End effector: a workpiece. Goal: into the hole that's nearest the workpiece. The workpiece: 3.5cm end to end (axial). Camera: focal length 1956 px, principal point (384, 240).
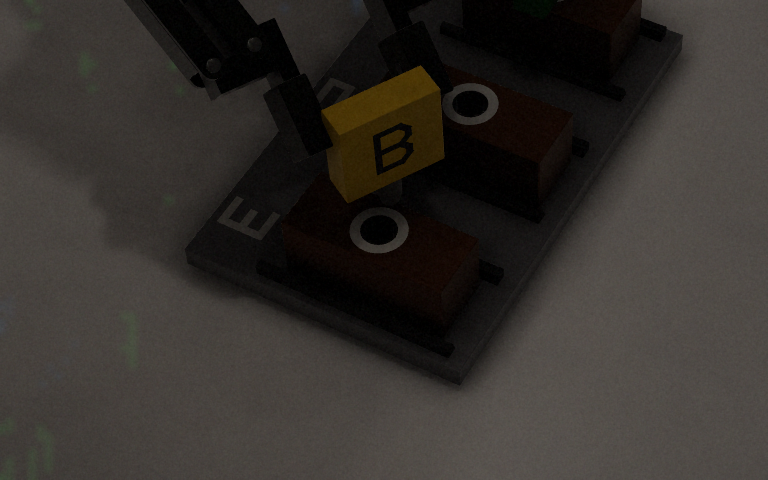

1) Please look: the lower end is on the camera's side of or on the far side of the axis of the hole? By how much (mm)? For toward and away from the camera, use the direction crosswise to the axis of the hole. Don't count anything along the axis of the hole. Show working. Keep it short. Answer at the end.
Lower end at (390, 199), hole at (378, 229)
Gap along the axis ≈ 1.7 mm
Pushed straight in, it lands at (390, 203)
Its miss has a component of 25.5 px away from the camera
Scale that way ≈ 3.26 px/mm
Offset = 25.5 / 3.26 = 7.8 mm
Answer: far side, 7.8 mm
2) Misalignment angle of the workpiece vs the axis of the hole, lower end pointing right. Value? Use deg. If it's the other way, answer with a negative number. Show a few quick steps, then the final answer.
Lower end at (390, 199)
30 mm back along its center line: (382, 114)
If it were straight, that would be at (384, 114)
The difference has a component of 2.3 px left
At about 4.42 px/mm, that's 2.3 / 4.42 = 0.5 mm
Its rear end leans asin(0.5 / 30) = 1° that way, so its lower end points right
Answer: 1
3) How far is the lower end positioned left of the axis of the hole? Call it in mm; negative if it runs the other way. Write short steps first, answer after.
Lower end at (390, 199), hole at (378, 229)
Gap along the axis ≈ 1.7 mm
Pushed straight in, it lands at (390, 203)
Its miss has a component of 13.9 px right
Scale that way ≈ 4.21 px/mm
Offset = 13.9 / 4.21 = 3.3 mm
Answer: -3.3
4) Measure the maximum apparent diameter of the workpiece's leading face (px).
22 px
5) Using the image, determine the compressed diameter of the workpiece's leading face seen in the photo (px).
17 px
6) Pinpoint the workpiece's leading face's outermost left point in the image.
(379, 200)
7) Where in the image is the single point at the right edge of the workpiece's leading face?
(401, 198)
